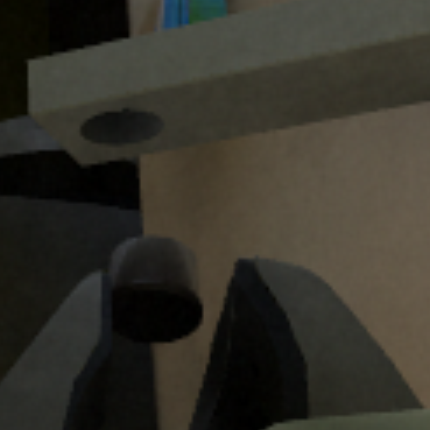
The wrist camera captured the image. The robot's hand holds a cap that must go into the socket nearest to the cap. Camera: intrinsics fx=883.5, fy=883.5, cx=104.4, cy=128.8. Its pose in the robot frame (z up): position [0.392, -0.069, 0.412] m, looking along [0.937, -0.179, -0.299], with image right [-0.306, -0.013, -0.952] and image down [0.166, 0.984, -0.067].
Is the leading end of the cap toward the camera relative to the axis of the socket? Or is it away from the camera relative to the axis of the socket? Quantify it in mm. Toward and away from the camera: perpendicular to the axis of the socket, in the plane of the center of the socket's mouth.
4.4 mm toward

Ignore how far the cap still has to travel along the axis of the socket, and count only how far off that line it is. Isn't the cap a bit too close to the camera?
Yes

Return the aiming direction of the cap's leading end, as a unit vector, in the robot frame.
[0.53, -0.82, -0.23]

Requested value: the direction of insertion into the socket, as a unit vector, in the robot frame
[0.25, -0.97, 0.00]

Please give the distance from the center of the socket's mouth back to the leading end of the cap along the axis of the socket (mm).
27.6

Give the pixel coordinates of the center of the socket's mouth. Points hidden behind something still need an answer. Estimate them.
(121, 128)

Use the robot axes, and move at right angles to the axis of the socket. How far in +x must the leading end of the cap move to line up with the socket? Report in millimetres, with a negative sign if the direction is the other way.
5.2

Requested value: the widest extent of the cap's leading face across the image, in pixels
87

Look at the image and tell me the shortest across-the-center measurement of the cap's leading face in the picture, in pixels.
53

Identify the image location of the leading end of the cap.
(154, 262)

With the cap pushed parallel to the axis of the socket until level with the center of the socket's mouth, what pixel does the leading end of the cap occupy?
(140, 116)

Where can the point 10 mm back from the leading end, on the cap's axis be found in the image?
(152, 312)

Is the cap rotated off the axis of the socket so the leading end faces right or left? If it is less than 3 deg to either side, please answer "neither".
Right

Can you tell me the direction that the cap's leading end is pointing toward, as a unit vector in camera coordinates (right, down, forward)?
[0.07, -0.70, 0.71]

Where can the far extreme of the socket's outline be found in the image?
(123, 144)

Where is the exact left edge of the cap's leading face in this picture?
(110, 262)

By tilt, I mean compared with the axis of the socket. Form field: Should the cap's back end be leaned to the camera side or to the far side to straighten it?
The back end should be leaned 22° to the far side.

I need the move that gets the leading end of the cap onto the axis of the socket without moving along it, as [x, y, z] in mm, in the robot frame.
[5.2, 1.4, 1.9]
